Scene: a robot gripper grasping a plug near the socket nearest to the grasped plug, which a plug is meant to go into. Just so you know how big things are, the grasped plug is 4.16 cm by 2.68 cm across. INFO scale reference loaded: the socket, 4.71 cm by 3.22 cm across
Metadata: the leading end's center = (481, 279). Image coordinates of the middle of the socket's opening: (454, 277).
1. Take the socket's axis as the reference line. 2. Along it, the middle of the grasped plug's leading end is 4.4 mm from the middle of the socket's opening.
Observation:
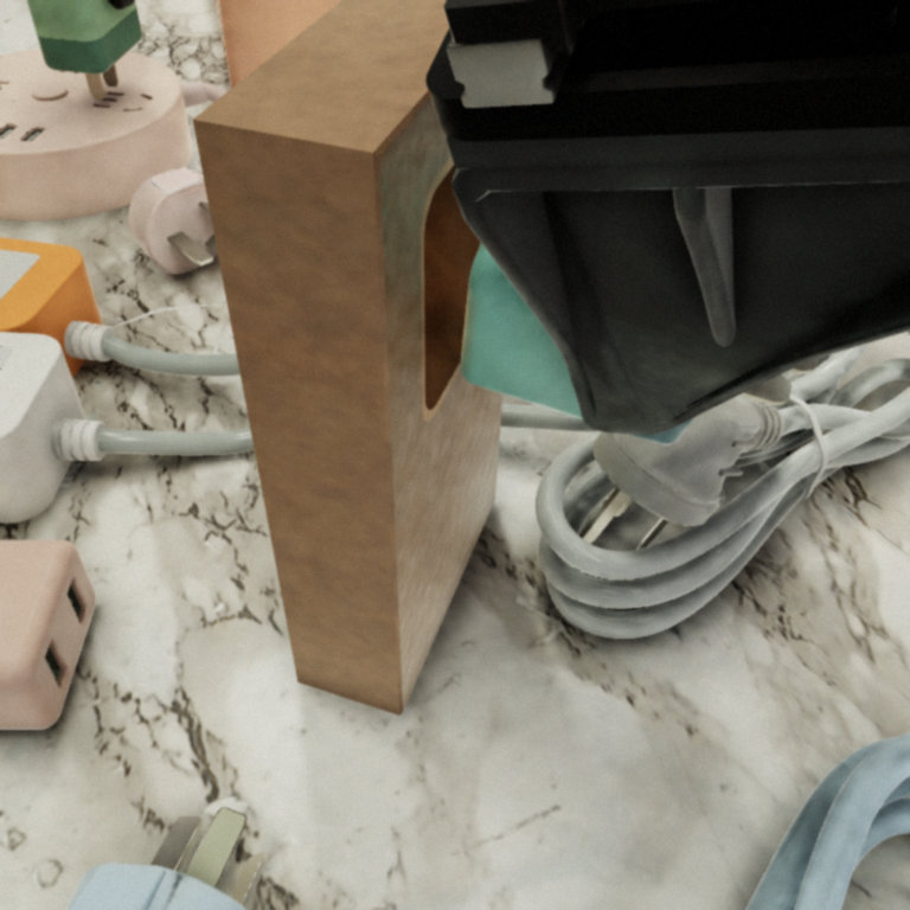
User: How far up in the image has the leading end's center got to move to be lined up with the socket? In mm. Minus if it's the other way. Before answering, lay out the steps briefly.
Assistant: Leading end at (481, 279), socket at (454, 277)
Gap along the axis ≈ 4.4 mm
Pushed straight in, it lands at (459, 275)
Its miss has a component of 3.4 px up in the image
Scale that way ≈ 5.4 px/mm
Offset = 3.4 / 5.4 = 0.6 mm
Answer: -0.6
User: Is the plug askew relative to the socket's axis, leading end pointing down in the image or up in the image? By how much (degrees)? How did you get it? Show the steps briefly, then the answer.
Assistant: Leading end at (481, 279)
50 mm back along its center line: (738, 359)
If it were straight, that would be at (750, 336)
The difference has a component of 25.4 px down in the image
At about 5.64 px/mm, that's 25.4 / 5.64 = 4.5 mm
Its tail end leans asin(4.5 / 50) = 5° that way, so its leading end points up in the image
Answer: up, 5°
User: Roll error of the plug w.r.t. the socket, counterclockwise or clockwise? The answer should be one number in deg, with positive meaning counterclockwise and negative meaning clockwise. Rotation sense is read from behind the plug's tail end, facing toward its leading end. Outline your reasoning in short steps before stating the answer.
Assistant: Across its leading end, its midline runs from (460, 334) to (501, 227)
Matched to the socket, that would run from (462, 317) to (497, 245)
So it's rolled about 21° counterclockwise
Answer: 21
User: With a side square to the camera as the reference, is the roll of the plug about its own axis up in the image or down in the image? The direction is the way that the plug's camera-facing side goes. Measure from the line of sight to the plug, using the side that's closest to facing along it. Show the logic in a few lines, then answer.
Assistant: Across its leading end, its midline runs from (460, 334) to (501, 227)
Square to the camera, that would run from (461, 343) to (501, 213)
So it's rolled about 33° up in the image
Answer: up
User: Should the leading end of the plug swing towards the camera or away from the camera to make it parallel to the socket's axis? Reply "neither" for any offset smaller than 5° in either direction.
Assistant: away
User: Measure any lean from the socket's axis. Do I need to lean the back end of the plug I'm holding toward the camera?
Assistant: Yes.
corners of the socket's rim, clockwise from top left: (486, 120), (477, 330), (425, 424), (423, 205)
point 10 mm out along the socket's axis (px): (506, 288)
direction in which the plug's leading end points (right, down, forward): [-0.95, -0.31, 0.08]
